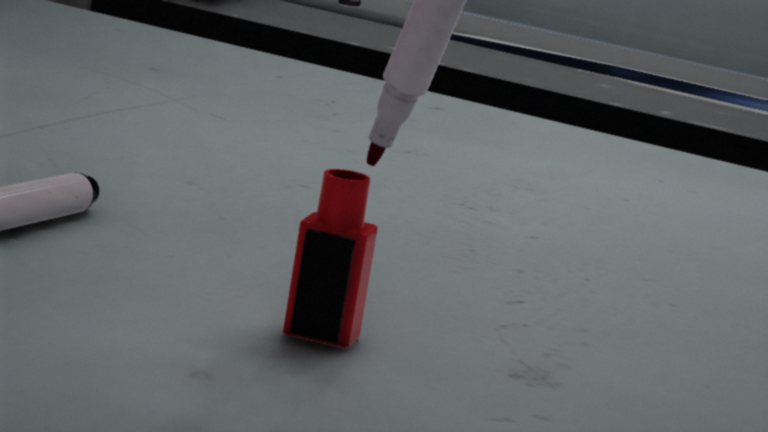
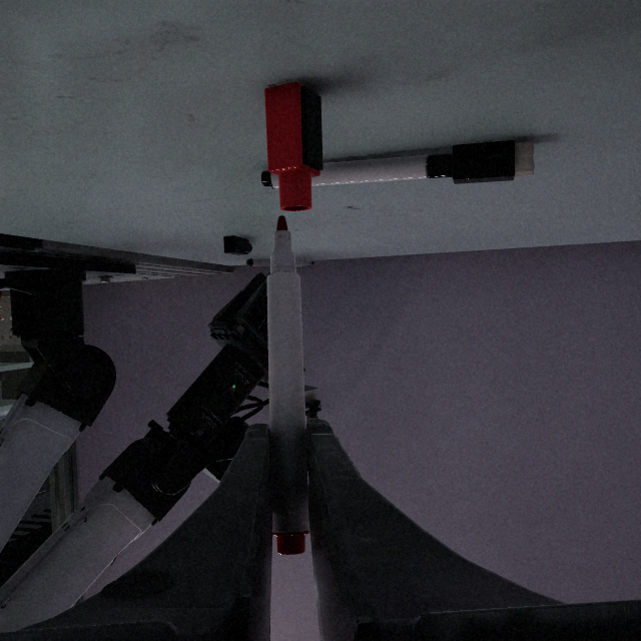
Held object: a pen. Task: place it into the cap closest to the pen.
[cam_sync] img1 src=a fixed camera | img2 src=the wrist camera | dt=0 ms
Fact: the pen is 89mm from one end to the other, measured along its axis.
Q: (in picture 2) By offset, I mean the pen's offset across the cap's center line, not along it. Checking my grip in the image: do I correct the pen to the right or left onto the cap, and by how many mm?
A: Right, 4 mm

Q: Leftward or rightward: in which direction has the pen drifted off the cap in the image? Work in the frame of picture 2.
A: Leftward

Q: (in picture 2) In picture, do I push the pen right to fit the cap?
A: Yes

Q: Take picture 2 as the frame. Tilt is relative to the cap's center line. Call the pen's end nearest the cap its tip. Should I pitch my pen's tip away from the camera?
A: No.

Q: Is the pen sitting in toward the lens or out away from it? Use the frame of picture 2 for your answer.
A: in

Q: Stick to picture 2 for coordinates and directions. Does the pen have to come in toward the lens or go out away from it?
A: out

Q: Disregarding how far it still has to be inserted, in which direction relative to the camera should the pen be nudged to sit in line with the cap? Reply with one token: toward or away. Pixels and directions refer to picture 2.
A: away
